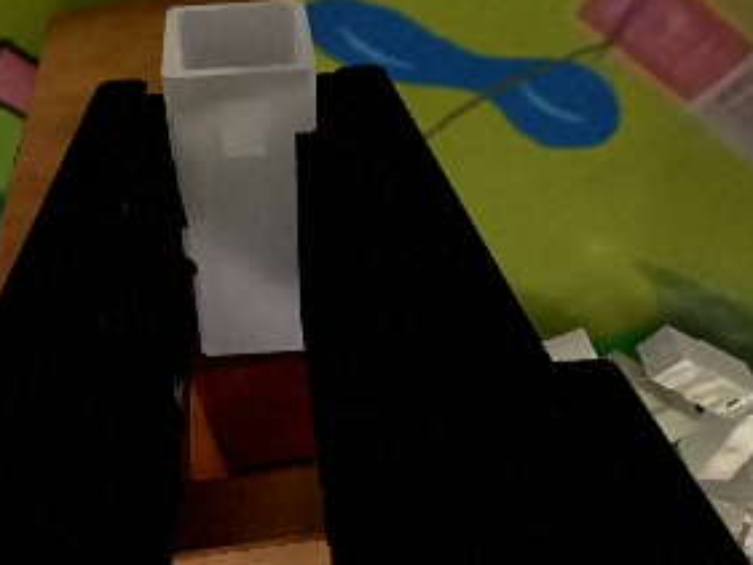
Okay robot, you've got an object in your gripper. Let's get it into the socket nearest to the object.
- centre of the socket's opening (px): [250, 416]
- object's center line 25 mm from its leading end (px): [237, 49]
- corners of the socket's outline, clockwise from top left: [190, 374], [305, 356], [317, 462], [189, 481]
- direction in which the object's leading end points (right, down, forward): [0.05, 0.80, 0.60]
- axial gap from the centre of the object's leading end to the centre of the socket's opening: 6 mm
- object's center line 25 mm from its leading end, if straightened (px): [183, 68]
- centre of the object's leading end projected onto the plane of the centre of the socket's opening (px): [268, 356]
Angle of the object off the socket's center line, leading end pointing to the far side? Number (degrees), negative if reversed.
-2
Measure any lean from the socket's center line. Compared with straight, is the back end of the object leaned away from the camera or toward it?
Away from the camera
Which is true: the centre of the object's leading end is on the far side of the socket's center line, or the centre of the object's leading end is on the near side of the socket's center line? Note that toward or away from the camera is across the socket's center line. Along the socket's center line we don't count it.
far side
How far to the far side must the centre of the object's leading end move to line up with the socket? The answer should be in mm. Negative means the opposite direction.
-5
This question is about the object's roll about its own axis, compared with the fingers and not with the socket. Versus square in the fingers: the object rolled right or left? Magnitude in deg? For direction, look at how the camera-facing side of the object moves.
0 degrees
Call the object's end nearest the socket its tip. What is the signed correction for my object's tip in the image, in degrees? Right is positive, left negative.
9°
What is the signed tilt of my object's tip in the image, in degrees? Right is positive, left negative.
-9°
